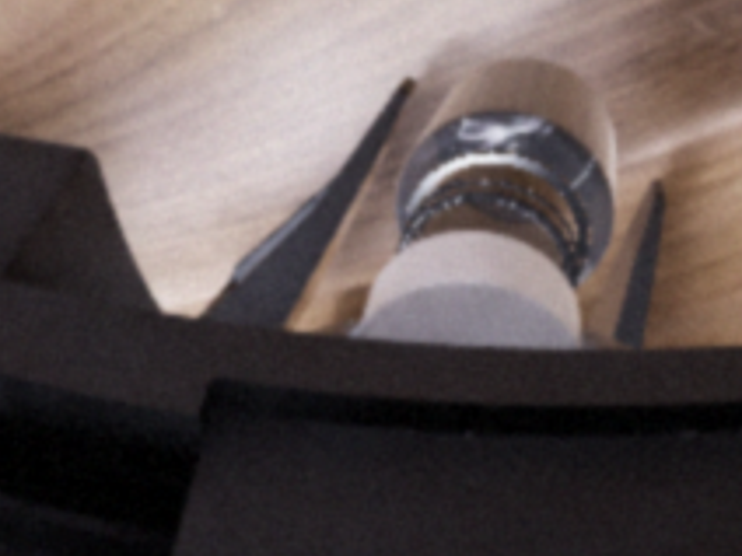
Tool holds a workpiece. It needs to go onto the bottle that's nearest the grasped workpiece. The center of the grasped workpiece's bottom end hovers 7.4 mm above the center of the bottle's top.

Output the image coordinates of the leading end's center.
(472, 322)
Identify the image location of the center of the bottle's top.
(484, 275)
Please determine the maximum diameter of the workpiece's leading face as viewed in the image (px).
212 px
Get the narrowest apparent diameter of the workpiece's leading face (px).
173 px
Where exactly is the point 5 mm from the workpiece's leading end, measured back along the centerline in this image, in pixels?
(471, 336)
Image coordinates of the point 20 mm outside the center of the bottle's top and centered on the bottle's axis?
(467, 329)
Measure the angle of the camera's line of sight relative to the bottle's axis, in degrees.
28.2°
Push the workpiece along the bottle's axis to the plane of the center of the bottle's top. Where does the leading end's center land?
(478, 303)
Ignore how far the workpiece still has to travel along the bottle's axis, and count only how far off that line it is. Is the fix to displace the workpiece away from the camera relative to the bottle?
No
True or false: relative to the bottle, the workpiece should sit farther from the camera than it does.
False
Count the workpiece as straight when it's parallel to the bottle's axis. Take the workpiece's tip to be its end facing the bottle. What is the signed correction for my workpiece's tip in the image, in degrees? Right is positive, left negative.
5.4°
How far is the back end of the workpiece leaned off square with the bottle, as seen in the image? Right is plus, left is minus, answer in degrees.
5.4°
